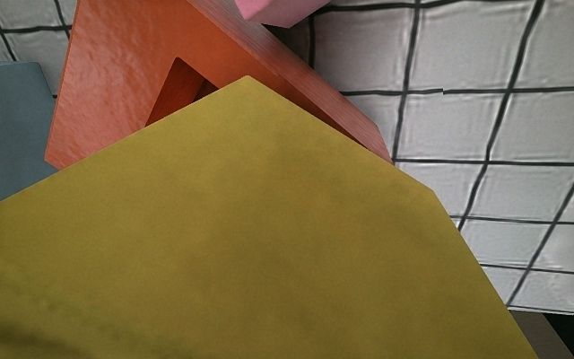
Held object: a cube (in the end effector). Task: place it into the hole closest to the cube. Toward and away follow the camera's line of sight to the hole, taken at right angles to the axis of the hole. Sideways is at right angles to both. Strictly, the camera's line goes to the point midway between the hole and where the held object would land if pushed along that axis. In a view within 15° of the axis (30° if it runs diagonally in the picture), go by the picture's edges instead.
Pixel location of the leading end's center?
(290, 208)
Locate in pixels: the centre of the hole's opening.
(215, 184)
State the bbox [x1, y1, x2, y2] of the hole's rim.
[117, 55, 335, 269]
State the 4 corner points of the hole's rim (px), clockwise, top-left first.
(176, 55), (335, 181), (241, 269), (117, 187)
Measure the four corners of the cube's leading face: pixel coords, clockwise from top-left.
(247, 72), (434, 189), (318, 293), (180, 221)
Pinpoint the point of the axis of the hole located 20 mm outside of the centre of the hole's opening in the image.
(192, 212)
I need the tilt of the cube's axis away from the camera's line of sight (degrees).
37.1
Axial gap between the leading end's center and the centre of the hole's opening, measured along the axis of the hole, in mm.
8.3 mm
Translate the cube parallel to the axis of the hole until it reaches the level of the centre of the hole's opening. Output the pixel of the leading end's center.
(294, 196)
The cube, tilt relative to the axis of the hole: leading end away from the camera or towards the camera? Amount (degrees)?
0.4° towards
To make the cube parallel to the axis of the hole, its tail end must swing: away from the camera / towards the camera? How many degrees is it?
0.4° towards
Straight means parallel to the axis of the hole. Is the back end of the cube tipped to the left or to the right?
right
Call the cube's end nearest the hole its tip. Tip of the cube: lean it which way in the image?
Right
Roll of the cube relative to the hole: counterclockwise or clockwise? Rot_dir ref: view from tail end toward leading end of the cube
counterclockwise
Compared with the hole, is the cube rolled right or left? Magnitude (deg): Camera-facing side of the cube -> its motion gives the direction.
7.4° left
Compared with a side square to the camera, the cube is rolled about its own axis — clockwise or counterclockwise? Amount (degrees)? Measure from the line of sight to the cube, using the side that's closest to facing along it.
18.9° clockwise
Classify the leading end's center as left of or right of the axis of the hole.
right
